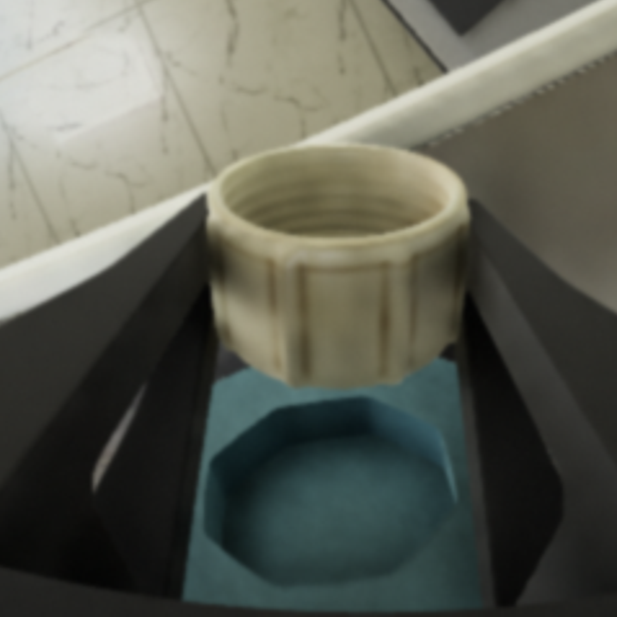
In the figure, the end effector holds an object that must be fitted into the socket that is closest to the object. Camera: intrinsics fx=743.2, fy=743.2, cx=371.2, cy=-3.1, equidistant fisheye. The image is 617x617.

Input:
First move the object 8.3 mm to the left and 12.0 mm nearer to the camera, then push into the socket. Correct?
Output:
No. Swing the object's back end 9° to the left and 4° nearer to the camera, pivoting on its leading end. Then make that move, and guide it straight in.
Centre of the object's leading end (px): (338, 326)
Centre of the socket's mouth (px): (326, 483)
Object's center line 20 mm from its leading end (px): (337, 215)
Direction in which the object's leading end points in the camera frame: [0.00, 0.99, 0.15]
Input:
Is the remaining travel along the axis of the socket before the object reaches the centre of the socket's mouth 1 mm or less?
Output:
No
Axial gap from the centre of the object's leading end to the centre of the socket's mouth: 23.8 mm
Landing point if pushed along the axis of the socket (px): (360, 424)
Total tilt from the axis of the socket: 10°
